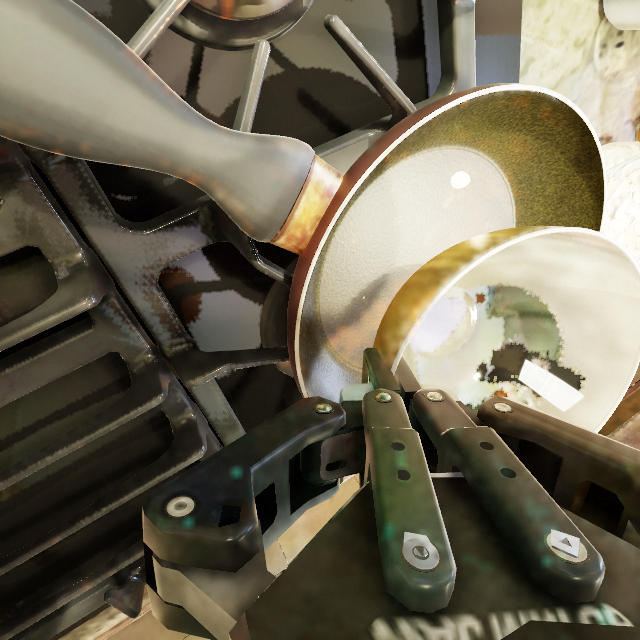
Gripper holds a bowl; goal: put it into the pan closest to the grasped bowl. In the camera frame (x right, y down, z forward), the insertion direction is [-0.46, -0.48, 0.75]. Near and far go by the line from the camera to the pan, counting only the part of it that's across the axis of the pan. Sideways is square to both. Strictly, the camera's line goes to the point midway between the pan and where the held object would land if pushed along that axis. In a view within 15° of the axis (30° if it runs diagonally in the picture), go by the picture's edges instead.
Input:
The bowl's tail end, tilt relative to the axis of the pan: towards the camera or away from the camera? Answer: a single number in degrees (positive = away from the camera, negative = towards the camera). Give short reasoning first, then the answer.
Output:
Leading end at x=442, y=324
50 mm back along its center line: x=508, y=371
If it were straight, that would be at x=521, y=381
The difference has a component of 12.6 px towards the camera
At about 1.12 px/mm, that's 12.6 / 1.12 = 11.2 mm
Its tail end leans asin(11.2 / 50) = 13° that way, so its leading end points away from the camera
Answer: -13

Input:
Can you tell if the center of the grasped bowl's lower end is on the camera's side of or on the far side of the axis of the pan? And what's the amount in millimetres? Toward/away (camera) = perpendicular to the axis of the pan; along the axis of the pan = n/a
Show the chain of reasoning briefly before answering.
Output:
Leading end at x=442, y=324, pan at x=466, y=299
Gap along the axis ≈ 5.0 mm
Pushed straight in, it lands at x=436, y=319
Its miss has a component of 12.6 px towards the camera
Scale that way ≈ 1.15 px/mm
Offset = 12.6 / 1.15 = 11.0 mm
Answer: 11.0 mm to the camera's side
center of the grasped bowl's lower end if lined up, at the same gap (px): x=473, y=303
